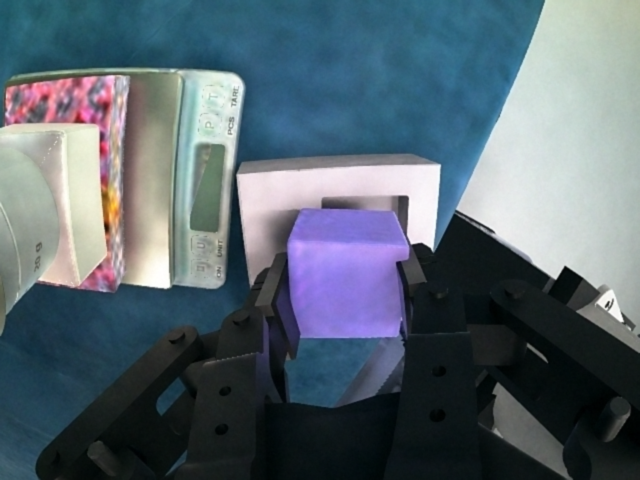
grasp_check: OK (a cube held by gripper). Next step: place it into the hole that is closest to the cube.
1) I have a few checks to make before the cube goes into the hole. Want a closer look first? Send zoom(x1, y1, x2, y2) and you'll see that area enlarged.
zoom(180, 130, 440, 390)
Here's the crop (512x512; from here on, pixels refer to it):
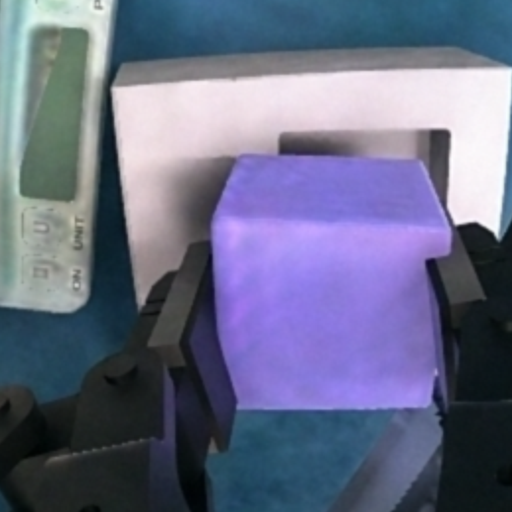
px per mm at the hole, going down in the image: 4.3
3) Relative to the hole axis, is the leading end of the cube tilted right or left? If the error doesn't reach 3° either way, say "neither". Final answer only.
right
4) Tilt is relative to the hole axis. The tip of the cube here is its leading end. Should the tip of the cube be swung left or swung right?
It should be swung left.
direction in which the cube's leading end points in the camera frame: [0.07, -0.40, 0.92]
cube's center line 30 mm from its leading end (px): (330, 310)
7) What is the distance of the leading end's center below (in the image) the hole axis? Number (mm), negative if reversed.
2.6
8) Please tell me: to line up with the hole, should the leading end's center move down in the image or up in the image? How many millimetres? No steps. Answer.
up, 2.6 mm
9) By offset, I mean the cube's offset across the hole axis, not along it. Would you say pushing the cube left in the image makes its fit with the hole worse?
Yes
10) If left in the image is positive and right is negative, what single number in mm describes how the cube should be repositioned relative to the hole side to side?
-9.5 mm
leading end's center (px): (329, 234)
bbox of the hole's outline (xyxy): [275, 122, 453, 294]
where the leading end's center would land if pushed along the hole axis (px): (323, 223)
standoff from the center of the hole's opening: 5.9 mm
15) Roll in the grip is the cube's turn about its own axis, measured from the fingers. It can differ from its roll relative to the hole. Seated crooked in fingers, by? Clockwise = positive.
+10°
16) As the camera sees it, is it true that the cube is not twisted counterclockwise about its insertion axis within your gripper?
Yes
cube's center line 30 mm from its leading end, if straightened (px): (371, 306)
